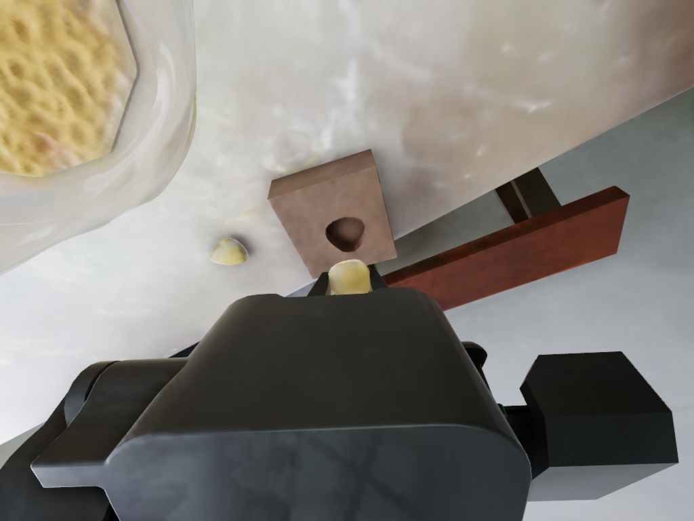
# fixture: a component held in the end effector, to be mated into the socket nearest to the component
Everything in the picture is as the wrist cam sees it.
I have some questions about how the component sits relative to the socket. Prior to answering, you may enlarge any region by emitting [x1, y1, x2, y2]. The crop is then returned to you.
[270, 190, 410, 330]
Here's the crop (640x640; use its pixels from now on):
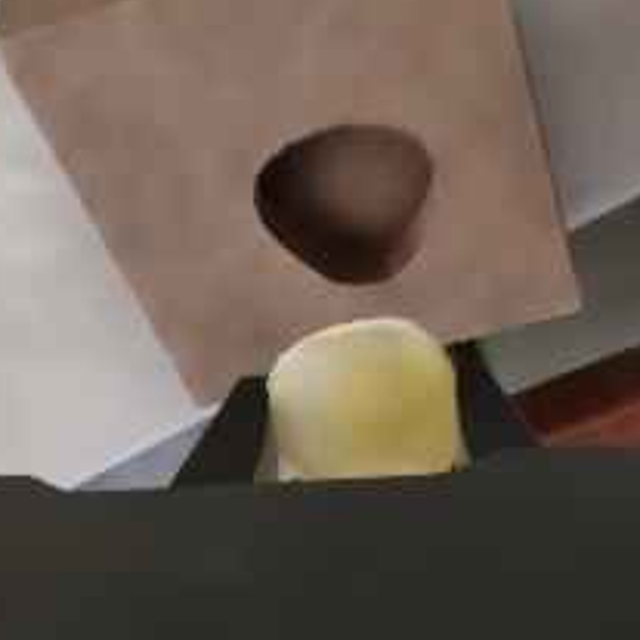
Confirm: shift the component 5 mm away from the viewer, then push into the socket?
No. That move goes the wrong way. Tilt the component's tail end 2° to the right and 12° away from the viewer, pivoting on its leading end. Shift the component 5 mm toward the viewer. Then push it straight in.
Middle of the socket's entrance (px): (353, 209)
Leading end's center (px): (372, 398)
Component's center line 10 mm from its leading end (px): (374, 444)
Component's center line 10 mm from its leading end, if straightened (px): (379, 456)
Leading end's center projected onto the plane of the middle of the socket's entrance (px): (353, 236)
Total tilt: 13°
